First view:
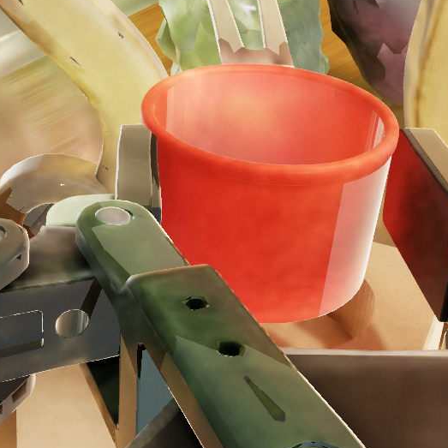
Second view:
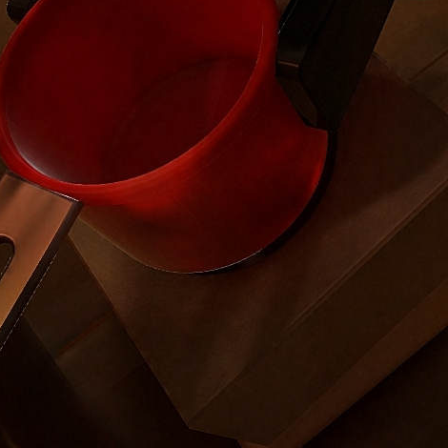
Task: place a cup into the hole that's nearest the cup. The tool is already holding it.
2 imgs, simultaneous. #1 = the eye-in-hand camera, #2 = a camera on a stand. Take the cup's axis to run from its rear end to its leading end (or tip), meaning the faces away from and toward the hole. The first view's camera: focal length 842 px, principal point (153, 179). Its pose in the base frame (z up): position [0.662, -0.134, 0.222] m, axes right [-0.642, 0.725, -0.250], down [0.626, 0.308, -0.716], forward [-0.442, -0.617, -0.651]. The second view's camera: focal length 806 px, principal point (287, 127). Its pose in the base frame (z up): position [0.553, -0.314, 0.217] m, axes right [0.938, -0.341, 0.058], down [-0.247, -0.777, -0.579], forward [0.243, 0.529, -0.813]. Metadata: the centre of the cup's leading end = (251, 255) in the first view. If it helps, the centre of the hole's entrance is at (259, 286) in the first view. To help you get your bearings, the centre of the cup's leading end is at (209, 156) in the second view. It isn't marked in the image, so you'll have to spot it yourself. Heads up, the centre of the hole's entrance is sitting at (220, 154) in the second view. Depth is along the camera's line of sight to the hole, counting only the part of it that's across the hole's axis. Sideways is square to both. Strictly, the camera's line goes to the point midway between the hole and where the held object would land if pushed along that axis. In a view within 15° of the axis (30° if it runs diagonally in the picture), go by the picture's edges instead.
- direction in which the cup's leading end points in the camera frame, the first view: [-0.04, 0.87, 0.48]
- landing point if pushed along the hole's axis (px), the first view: (248, 279)

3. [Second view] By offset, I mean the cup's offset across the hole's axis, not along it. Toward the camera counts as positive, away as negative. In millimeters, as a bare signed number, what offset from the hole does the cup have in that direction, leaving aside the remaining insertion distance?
2.8

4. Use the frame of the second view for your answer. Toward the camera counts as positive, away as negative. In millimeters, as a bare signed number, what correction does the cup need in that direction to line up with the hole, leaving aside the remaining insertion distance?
-2.8
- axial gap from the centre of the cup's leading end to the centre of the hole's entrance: 6.2 mm
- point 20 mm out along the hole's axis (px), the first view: (268, 204)
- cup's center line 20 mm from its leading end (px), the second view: (166, 103)

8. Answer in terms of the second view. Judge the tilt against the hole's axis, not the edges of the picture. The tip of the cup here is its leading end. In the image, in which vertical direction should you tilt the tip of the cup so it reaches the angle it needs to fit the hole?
Up
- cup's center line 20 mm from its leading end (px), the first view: (260, 176)
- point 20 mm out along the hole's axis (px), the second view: (174, 112)
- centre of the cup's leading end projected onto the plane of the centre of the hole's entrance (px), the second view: (222, 168)
